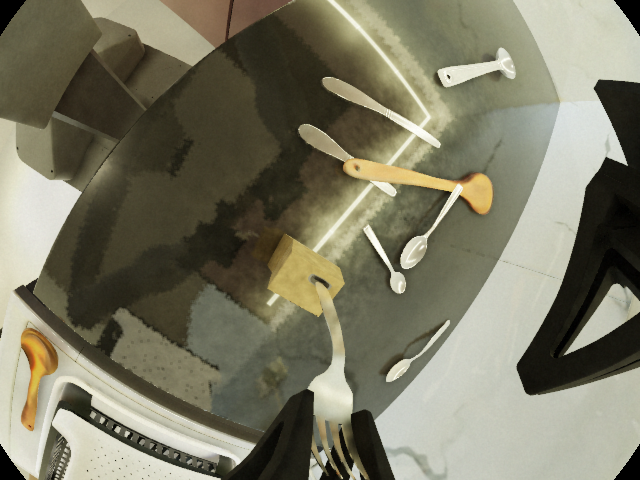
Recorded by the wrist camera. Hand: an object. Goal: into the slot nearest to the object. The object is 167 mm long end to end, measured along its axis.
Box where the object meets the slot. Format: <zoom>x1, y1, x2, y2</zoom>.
<zoom>260, 240, 360, 340</zoom>
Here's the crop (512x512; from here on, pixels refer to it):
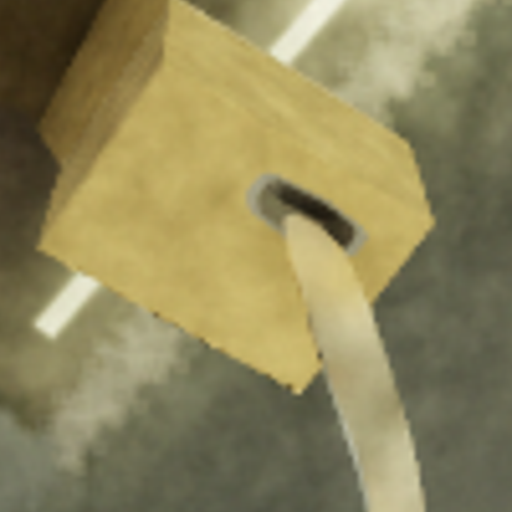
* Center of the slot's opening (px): x=306, y=218
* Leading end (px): x=310, y=224
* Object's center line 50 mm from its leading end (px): x=334, y=360
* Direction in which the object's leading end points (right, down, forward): [-0.06, -0.19, 0.98]
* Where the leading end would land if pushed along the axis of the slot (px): x=309, y=218
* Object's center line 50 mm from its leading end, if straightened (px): x=330, y=393
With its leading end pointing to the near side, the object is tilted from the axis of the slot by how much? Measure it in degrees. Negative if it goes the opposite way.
-6
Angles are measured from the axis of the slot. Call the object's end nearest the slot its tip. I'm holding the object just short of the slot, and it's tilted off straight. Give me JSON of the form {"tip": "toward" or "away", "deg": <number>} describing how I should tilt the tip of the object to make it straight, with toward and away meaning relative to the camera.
{"tip": "toward", "deg": 6}
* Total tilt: 6 degrees
